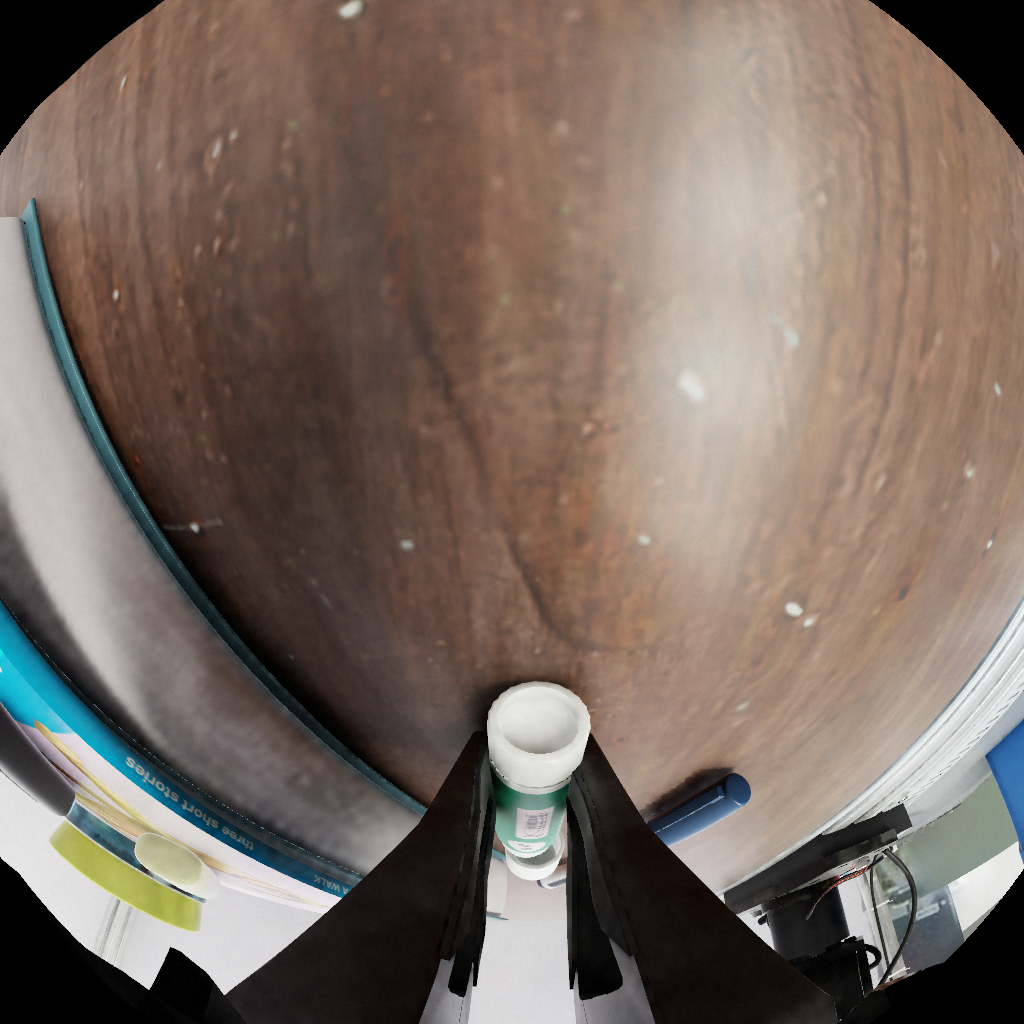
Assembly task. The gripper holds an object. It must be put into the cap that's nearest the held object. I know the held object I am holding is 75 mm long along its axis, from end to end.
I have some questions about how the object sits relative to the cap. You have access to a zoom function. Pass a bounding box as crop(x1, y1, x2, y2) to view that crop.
crop(460, 750, 610, 900)
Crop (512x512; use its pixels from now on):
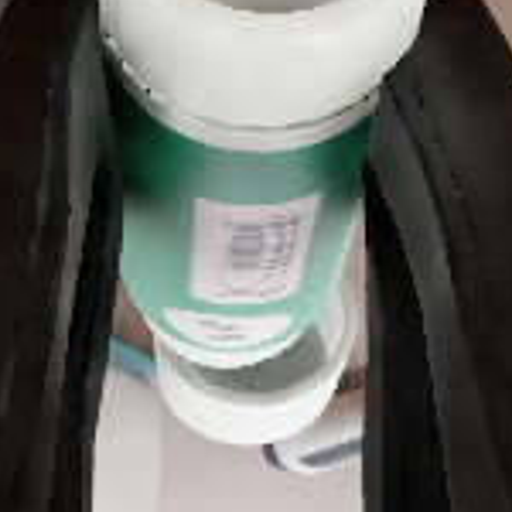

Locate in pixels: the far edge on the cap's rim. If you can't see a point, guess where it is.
[265, 240]

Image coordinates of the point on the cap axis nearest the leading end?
[257, 303]

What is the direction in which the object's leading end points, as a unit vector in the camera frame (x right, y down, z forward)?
[-0.01, 0.87, 0.49]

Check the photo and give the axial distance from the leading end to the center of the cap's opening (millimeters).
4 mm

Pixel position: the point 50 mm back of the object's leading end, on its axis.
[250, 89]

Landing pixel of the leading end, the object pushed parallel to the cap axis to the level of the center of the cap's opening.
[224, 311]

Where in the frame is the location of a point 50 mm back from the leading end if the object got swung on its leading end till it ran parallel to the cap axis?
[245, 89]

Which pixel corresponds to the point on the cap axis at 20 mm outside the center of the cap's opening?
[265, 254]

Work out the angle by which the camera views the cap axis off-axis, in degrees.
16.6°

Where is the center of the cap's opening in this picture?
[255, 315]

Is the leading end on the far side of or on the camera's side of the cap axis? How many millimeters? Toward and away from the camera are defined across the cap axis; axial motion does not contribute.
0 mm

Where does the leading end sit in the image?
[226, 299]
